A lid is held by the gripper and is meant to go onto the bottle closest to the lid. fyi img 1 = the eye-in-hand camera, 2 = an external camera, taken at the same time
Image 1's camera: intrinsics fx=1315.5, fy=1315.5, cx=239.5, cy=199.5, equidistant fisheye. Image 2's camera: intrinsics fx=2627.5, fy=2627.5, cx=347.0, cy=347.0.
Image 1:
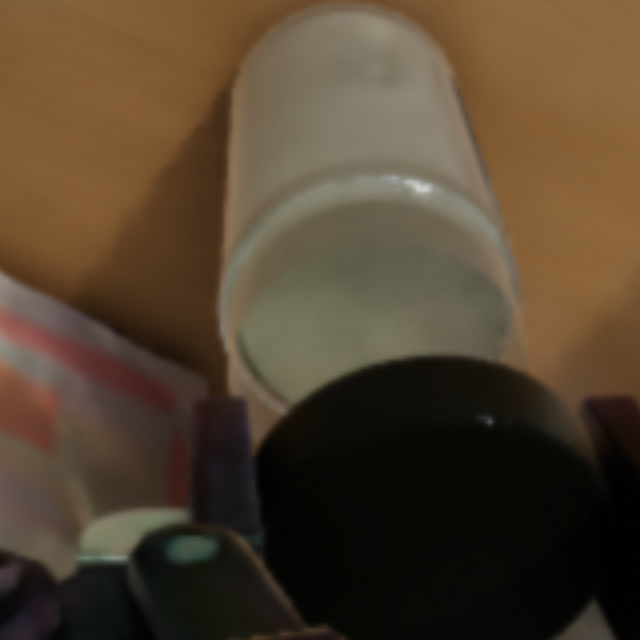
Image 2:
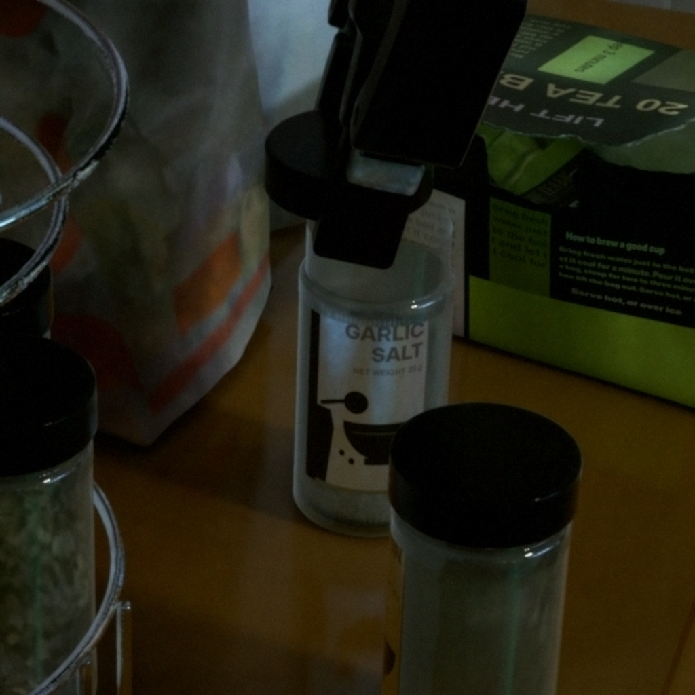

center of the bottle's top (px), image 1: (372, 317)
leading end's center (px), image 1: (421, 501)
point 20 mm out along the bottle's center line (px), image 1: (383, 402)
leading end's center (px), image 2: (348, 184)
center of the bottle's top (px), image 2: (377, 269)
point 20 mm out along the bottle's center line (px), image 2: (380, 203)
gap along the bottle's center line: 28.3 mm
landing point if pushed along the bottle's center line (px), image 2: (344, 277)
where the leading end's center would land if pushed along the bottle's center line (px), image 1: (402, 373)
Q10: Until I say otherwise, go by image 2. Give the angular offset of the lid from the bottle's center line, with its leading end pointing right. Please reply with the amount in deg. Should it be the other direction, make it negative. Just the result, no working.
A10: 0
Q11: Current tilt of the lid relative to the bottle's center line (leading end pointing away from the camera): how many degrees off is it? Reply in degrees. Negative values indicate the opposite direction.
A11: 1
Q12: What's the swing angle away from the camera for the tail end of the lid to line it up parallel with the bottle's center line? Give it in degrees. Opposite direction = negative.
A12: 1
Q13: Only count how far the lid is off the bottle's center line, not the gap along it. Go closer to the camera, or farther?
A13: Farther.
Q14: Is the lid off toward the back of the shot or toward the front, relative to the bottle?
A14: Toward the front
